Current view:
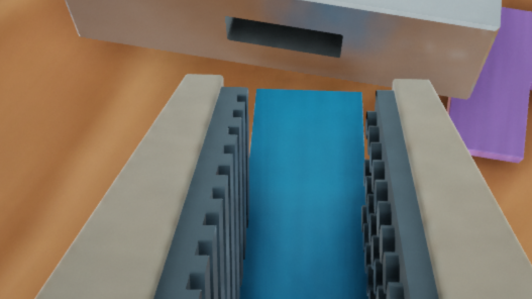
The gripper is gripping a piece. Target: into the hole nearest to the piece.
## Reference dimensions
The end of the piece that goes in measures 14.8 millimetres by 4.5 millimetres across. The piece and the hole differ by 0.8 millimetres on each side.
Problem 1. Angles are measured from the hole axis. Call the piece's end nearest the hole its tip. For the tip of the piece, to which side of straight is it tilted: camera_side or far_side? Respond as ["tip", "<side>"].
["tip", "far_side"]
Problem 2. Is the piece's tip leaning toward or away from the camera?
It's leaning away from the camera.
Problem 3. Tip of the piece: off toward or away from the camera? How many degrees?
Away, 20°
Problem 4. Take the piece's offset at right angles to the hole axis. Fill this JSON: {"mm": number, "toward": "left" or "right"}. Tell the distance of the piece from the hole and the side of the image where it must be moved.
{"mm": 5.2, "toward": "left"}
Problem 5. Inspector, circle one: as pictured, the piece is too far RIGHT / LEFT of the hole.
Right
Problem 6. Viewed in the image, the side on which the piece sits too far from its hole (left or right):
Right
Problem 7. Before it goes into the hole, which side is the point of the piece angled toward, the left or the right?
It's angled toward the left.
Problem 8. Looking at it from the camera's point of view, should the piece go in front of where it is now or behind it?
front
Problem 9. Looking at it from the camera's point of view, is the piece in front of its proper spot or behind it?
behind
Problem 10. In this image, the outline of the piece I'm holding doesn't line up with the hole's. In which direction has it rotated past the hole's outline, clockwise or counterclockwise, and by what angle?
Counterclockwise, 2°.
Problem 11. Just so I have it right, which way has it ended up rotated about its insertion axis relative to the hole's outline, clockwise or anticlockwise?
Anticlockwise
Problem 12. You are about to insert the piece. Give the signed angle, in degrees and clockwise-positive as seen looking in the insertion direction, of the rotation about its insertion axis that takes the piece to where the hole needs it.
+2°
